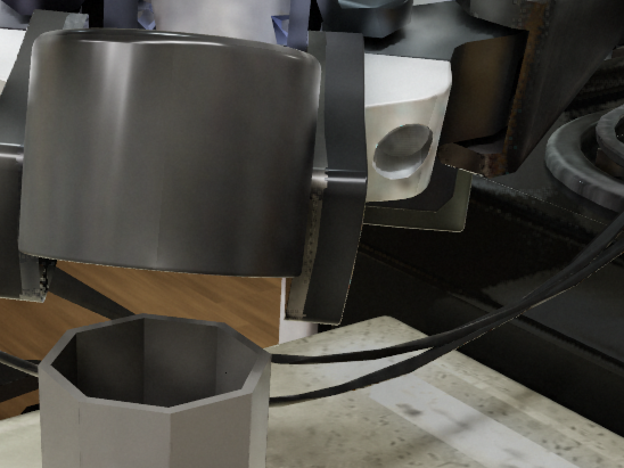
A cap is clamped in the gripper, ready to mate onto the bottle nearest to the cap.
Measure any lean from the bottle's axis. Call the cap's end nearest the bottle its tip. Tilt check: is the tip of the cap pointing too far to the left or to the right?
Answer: left
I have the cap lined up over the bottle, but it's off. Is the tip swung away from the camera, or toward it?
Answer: Toward the camera.
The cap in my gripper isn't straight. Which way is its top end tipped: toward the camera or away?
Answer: Away from the camera.
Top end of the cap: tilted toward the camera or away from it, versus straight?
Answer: Away
